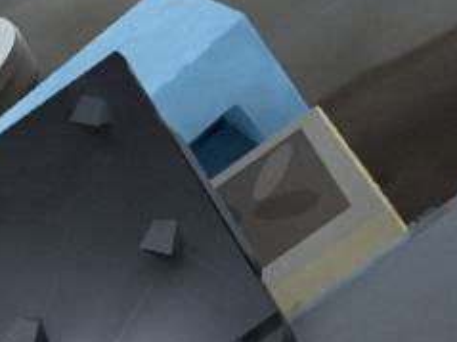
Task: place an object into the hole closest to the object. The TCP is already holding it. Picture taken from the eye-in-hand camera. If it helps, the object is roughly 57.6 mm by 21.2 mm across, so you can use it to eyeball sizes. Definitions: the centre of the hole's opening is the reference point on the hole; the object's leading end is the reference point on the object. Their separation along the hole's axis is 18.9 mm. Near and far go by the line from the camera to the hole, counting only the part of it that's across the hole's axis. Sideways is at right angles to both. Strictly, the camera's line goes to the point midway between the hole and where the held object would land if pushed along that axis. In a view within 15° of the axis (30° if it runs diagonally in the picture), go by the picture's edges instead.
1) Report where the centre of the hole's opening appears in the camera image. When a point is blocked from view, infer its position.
(180, 201)

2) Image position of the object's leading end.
(248, 193)

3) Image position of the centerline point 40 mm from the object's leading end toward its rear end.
(287, 278)

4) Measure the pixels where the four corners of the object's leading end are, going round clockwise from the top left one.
(137, 229), (316, 102), (355, 158), (184, 279)

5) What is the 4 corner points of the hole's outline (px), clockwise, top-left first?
(70, 248), (237, 101), (279, 158), (123, 301)

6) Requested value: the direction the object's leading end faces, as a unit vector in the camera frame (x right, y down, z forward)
[-0.26, -0.40, 0.88]

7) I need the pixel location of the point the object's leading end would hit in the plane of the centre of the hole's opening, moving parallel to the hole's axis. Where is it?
(220, 169)

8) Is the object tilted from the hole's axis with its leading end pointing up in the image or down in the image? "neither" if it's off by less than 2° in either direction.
Up

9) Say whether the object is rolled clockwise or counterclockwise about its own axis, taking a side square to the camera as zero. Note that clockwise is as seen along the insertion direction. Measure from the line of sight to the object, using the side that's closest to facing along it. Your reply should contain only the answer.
Counterclockwise

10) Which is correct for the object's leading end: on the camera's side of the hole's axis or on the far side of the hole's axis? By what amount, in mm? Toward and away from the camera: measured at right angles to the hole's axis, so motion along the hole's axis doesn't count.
Far side, 3 mm

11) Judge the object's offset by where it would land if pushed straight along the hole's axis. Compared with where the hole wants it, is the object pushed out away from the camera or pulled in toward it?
Pushed out

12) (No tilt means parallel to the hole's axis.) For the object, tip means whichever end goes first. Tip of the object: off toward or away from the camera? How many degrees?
Away, 4°

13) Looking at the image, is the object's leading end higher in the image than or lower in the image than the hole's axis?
Higher
